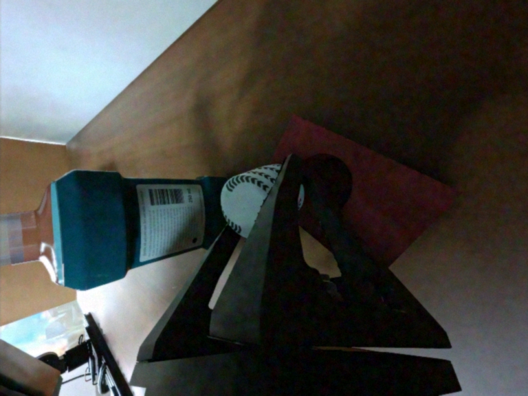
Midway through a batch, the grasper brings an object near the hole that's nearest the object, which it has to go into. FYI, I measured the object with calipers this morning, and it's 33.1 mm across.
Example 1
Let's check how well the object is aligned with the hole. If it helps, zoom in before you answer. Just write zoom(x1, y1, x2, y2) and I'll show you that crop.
zoom(170, 110, 360, 300)
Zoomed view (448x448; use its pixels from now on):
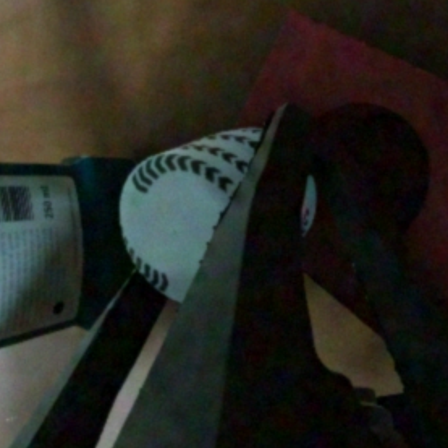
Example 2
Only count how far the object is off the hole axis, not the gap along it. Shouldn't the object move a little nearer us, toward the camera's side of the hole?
Yes
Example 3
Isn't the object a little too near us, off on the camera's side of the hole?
No
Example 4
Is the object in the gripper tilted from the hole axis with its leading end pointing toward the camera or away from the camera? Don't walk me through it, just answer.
Away
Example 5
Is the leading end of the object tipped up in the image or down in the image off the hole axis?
Up
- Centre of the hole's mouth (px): [352, 176]
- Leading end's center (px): [257, 191]
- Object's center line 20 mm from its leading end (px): [213, 214]
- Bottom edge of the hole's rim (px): [352, 248]
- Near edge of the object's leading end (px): [317, 189]
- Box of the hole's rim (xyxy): [288, 103, 429, 248]
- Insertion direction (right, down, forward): [0.62, -0.05, 0.78]
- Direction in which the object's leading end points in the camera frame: [0.54, -0.27, 0.80]
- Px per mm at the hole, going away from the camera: 4.1
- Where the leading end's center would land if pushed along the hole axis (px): [271, 190]
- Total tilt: 13°
